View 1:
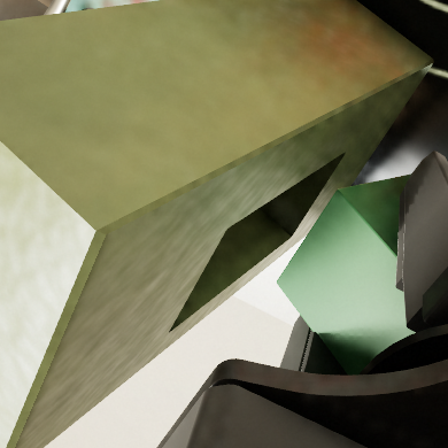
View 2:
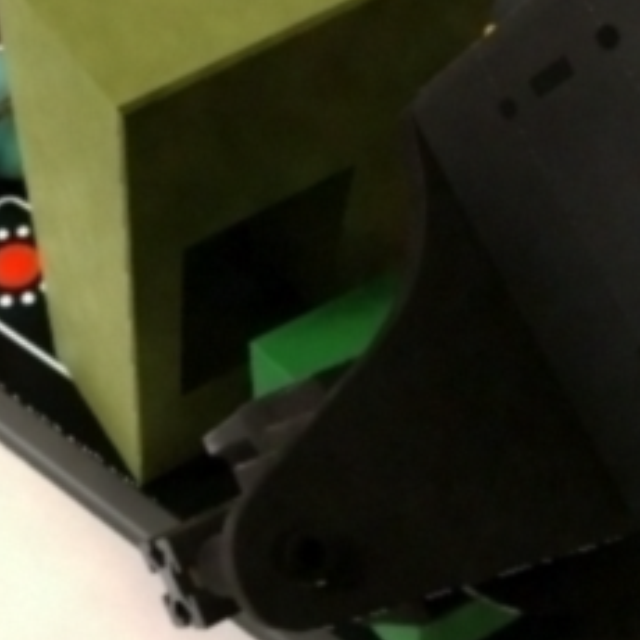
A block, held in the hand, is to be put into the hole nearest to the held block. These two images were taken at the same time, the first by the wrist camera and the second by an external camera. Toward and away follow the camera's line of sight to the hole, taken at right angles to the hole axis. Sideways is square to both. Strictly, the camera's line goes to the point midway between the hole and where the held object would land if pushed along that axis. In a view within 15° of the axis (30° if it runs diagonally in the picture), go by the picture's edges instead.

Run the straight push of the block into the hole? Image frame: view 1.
Not yet. Swing the block's tail end 9 degrees up in the image and 13 degrees farther from the camera, pivoting on its leading end. Twist it 3 degrees counterclockwise, as seen from its tail end. Shift the block 15.3 mm down in the image and 11.3 mm closer to the camera. Then slide it straight in.
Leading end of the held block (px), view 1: (366, 219)
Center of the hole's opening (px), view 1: (265, 233)
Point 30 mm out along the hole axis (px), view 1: (384, 338)
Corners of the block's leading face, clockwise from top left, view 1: (336, 187), (445, 165), (388, 242), (274, 282)
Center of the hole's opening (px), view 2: (260, 290)
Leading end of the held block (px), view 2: (322, 394)
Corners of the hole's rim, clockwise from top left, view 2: (182, 249), (355, 163), (321, 323), (180, 397)
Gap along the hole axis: 12.1 mm
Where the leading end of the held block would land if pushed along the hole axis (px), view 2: (277, 339)
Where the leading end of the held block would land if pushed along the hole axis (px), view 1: (323, 183)

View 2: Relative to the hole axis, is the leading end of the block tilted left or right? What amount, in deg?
Left, 7 degrees
